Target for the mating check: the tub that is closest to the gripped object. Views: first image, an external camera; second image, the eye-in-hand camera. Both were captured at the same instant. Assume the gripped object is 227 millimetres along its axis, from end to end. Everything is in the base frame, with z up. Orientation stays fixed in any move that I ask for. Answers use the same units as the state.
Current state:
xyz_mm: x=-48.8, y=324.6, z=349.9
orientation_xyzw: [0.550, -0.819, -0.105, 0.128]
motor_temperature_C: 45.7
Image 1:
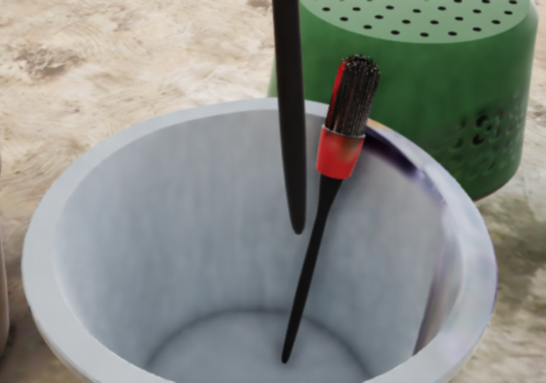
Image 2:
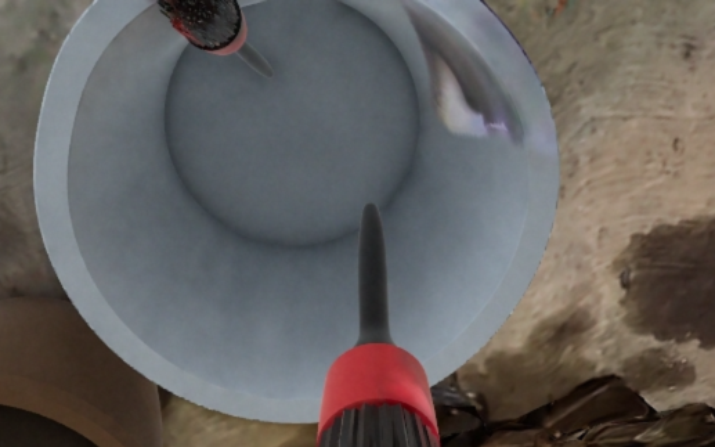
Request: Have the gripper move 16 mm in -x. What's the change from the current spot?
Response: x=-16.0, y=0.0, z=0.0
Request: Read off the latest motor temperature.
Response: 45.7 C
